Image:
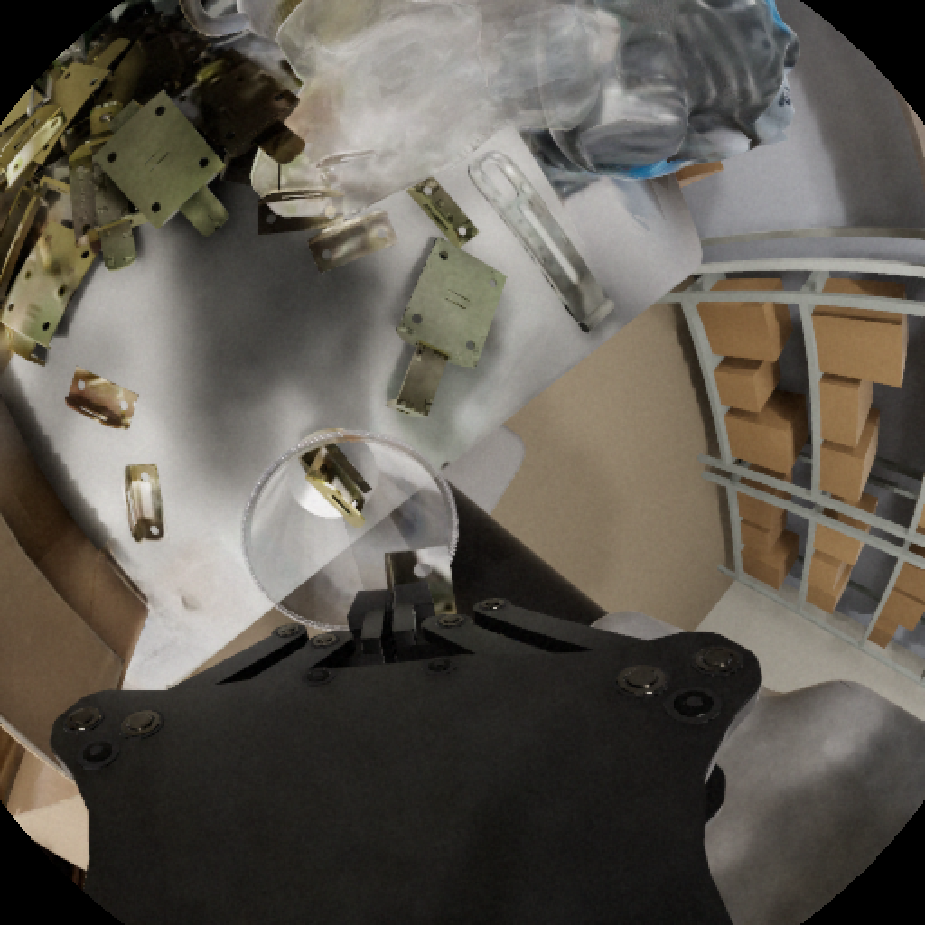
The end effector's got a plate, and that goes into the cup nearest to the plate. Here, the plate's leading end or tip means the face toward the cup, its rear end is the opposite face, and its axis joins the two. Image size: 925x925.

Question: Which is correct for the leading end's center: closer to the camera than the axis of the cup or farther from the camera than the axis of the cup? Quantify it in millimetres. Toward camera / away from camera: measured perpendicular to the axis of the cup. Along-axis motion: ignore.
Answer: Farther, 16.5 mm

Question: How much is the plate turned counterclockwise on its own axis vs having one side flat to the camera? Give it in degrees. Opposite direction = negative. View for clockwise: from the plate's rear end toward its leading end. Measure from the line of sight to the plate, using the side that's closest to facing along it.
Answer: +1.8

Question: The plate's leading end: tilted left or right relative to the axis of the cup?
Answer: Right

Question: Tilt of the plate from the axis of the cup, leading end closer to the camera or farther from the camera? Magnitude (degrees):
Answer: Farther, 12.9 deg

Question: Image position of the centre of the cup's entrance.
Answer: (353, 543)

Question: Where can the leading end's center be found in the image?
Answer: (426, 613)

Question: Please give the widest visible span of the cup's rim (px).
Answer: 204 px

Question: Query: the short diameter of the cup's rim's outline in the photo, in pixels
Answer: 185 px

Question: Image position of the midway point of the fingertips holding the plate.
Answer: (398, 606)

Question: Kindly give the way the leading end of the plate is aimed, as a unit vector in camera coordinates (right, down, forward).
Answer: [-0.15, -0.12, 0.98]

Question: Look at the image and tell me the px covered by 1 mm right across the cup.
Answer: 3.2

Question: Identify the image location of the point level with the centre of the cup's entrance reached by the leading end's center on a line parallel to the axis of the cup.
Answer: (403, 570)

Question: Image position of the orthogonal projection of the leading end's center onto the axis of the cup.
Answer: (367, 586)
